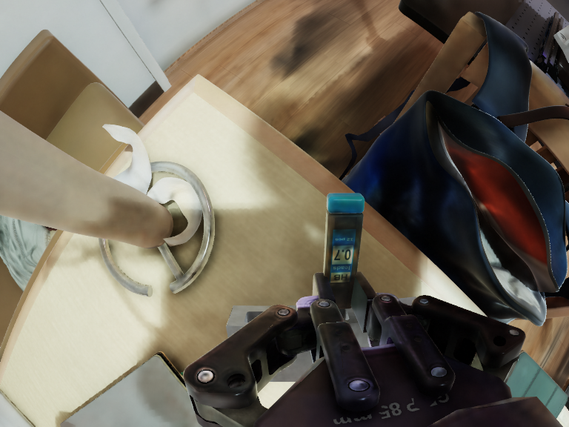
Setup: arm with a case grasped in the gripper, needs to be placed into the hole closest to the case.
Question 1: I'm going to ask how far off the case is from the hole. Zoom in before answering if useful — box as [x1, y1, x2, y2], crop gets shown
[250, 200, 410, 360]
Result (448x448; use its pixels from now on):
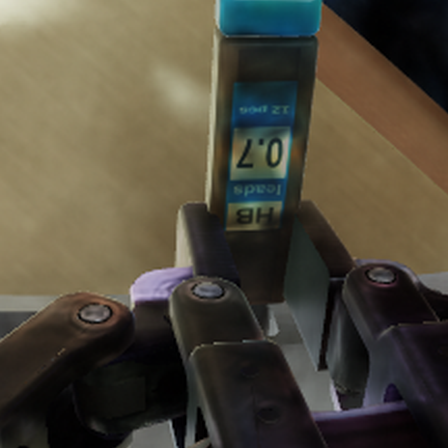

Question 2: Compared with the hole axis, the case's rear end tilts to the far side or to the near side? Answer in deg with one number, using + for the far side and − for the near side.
-8

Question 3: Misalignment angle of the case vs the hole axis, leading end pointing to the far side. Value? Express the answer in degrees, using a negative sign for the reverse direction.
8

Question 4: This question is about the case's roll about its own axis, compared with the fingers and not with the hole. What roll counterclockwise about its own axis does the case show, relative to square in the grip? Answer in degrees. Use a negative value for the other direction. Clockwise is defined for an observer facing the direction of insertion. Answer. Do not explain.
-1

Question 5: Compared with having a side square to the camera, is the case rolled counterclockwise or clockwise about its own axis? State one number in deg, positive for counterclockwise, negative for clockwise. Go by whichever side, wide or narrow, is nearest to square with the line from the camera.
12

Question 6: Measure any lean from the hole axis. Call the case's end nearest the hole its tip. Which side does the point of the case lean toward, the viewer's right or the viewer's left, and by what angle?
The viewer's left, 3°
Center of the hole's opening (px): [226, 322]
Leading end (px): [242, 295]
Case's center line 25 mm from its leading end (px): [251, 206]
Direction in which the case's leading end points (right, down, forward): [0.02, 0.93, 0.38]
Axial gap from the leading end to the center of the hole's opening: 7.6 mm
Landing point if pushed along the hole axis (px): [240, 321]
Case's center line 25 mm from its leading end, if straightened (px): [246, 198]
